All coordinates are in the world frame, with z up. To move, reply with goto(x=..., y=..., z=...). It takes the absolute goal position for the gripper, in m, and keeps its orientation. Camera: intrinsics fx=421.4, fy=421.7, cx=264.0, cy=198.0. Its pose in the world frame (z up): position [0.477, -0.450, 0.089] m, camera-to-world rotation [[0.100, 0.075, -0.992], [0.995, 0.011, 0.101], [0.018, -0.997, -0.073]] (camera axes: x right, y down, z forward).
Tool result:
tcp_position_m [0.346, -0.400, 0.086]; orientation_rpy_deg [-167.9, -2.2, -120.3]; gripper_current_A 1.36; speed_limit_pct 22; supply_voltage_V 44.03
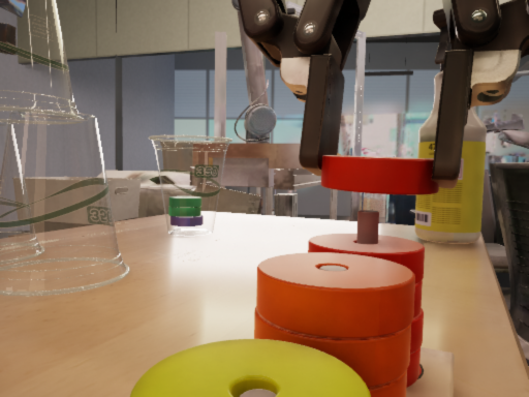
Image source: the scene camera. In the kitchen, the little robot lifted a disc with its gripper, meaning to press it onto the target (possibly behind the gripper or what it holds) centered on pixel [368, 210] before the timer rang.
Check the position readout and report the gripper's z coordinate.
0.086 m

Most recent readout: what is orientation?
[-167.9, -2.2, -120.3]

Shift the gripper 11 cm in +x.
goto(x=0.456, y=-0.400, z=0.086)
